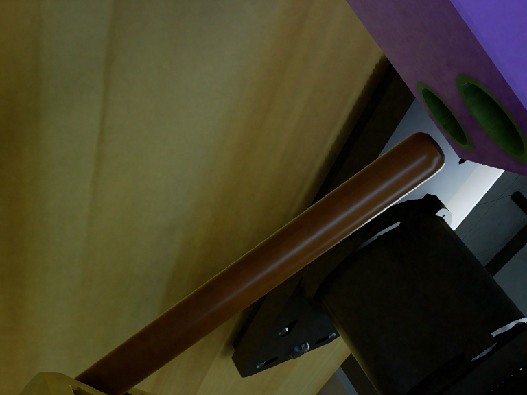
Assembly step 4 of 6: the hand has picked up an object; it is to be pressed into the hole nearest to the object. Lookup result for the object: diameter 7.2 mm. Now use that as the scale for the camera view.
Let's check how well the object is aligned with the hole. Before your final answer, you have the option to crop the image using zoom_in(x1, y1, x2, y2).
zoom_in(247, 0, 527, 280)
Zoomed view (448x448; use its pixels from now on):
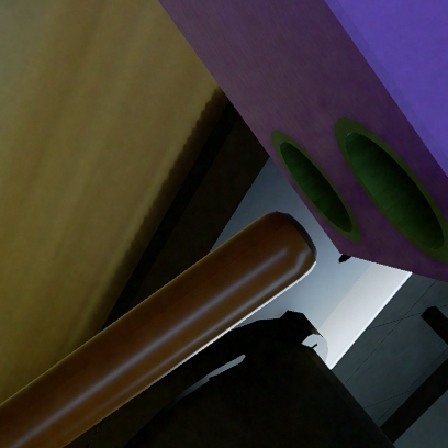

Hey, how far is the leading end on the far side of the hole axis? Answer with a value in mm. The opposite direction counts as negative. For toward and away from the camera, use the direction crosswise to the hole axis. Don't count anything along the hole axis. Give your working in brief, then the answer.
Leading end at [304, 231], hole at [315, 186]
Gap along the axis ≈ 4.6 mm
Pushed straight in, it lands at [343, 202]
Its miss has a component of 13.2 px nearer to the camera
Scale that way ≈ 2.26 px/mm
Offset = 13.2 / 2.26 = 5.8 mm
=> -5.8

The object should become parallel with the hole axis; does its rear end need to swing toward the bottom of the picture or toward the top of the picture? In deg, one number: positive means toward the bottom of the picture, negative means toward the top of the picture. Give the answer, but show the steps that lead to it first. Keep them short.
Leading end at [304, 231]
30 mm back along its center line: [54, 409]
If it were straight, that would be at [57, 413]
The difference has a component of 4.9 px toward the top of the picture
At about 10.01 px/mm, that's 4.9 / 10.01 = 0.5 mm
Its rear end leans asin(0.5 / 30) = 1° that way, so its leading end points toward the bottom of the picture
=> 1

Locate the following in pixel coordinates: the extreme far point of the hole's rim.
[306, 194]

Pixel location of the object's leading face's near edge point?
[309, 228]

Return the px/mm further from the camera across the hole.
2.1

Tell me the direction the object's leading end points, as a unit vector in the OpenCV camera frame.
[0.80, -0.59, -0.11]
